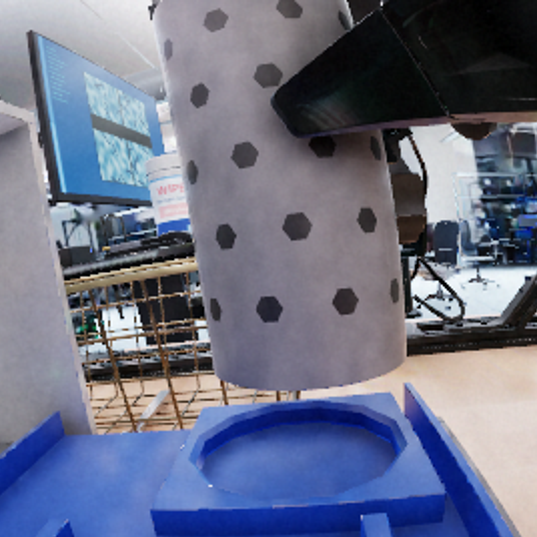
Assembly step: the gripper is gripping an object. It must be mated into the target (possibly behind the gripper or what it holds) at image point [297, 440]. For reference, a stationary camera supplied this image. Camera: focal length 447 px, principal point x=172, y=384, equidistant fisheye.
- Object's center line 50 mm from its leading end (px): x=287, y=188
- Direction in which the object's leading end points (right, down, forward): [0.17, 0.95, 0.28]
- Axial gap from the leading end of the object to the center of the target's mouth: 24.3 mm
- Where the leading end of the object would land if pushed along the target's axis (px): x=315, y=433
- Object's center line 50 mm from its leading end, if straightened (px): x=287, y=188
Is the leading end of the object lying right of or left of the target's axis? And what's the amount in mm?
Right, 5.9 mm
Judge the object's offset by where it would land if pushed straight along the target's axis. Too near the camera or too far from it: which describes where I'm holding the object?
Too far from it.
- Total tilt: 0 degrees
